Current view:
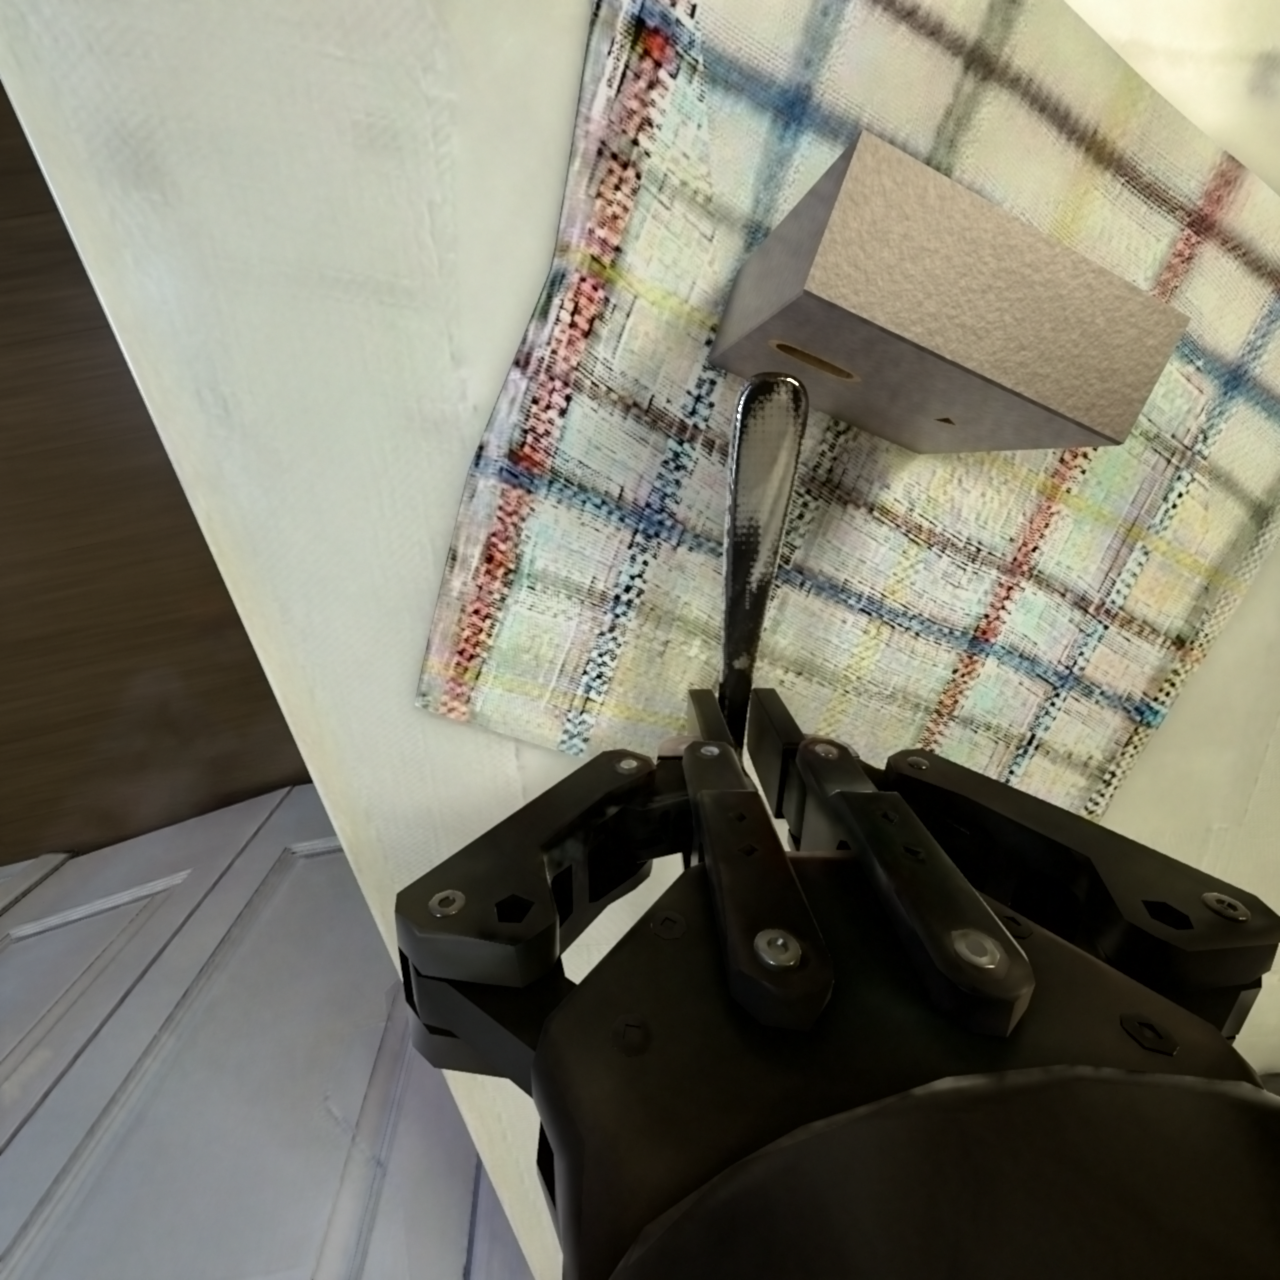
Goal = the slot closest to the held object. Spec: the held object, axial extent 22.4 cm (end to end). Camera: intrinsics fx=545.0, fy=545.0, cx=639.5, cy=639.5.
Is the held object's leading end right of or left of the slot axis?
Left
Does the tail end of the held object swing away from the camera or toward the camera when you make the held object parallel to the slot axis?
Toward
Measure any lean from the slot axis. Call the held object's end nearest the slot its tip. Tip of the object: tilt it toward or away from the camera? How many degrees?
Away, 10.0°
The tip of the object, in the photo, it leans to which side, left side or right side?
left
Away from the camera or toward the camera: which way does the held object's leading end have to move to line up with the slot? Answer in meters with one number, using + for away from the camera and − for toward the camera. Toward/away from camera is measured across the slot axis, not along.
-0.0022
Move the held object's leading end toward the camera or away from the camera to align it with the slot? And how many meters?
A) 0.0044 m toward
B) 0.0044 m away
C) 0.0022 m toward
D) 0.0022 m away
C
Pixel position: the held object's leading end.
[776, 371]
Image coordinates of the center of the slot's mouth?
[814, 361]
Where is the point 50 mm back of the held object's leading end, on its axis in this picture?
[749, 572]
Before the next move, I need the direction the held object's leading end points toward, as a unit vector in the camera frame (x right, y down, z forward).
[0.06, -0.93, -0.37]
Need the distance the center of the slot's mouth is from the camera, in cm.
15.0 cm
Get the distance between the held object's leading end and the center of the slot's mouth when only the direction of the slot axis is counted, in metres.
0.0040 m
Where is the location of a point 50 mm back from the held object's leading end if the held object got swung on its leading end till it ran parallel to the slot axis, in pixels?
[703, 567]
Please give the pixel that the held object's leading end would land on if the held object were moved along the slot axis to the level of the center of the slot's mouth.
[783, 354]
